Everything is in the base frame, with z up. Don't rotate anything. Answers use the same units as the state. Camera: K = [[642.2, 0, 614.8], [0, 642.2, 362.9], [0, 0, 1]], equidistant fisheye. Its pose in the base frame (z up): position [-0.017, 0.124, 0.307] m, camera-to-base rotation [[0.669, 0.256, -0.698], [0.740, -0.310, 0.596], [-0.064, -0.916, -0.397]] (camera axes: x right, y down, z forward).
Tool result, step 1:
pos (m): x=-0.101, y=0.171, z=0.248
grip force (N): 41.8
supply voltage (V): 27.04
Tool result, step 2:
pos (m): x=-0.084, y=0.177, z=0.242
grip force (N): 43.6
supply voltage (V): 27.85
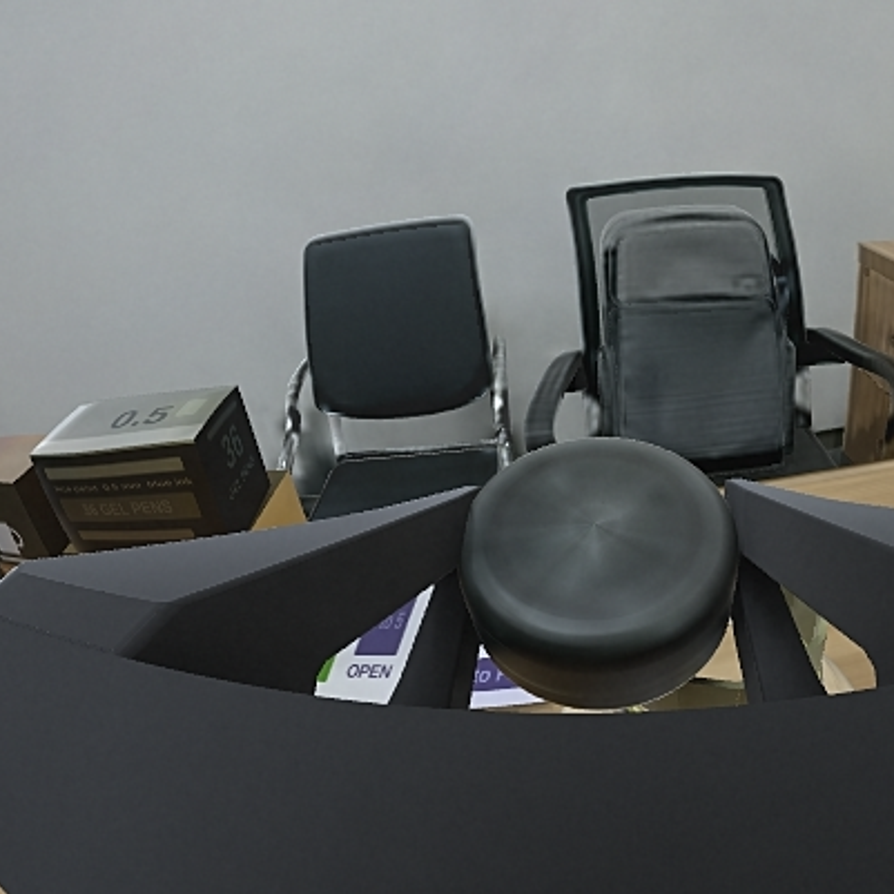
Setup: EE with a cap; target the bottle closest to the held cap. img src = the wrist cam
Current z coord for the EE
0.242 m
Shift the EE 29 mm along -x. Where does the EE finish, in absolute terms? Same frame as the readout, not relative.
x=-0.113, y=0.177, z=0.242
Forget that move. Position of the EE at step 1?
x=-0.101, y=0.171, z=0.248
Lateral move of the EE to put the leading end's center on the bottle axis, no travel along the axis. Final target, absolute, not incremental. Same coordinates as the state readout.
x=-0.071, y=0.193, z=0.242
